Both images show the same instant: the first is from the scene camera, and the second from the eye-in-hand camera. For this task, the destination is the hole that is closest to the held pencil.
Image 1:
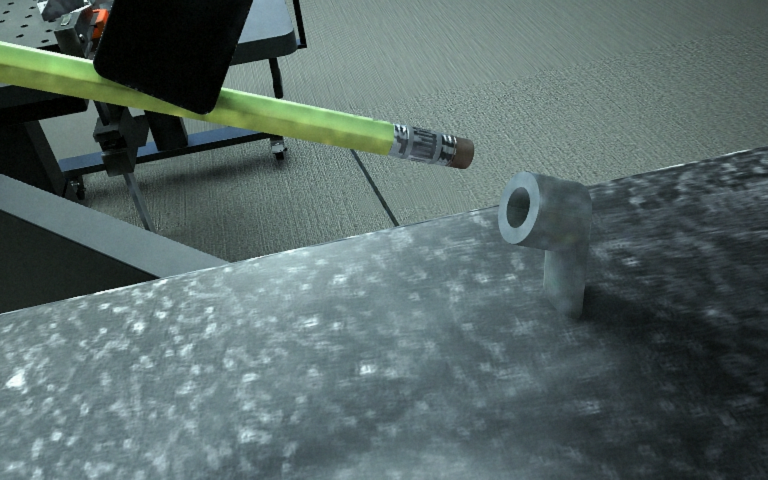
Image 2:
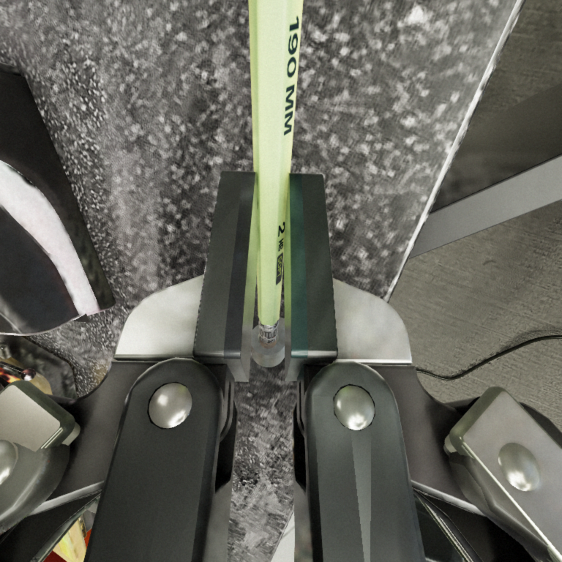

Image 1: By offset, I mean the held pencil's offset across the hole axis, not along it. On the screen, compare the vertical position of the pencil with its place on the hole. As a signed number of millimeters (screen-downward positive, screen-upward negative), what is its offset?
-9.5 mm
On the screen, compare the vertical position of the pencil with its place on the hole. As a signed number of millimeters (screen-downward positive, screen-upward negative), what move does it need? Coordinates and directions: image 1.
+9.5 mm
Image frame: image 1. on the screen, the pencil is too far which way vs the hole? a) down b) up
b
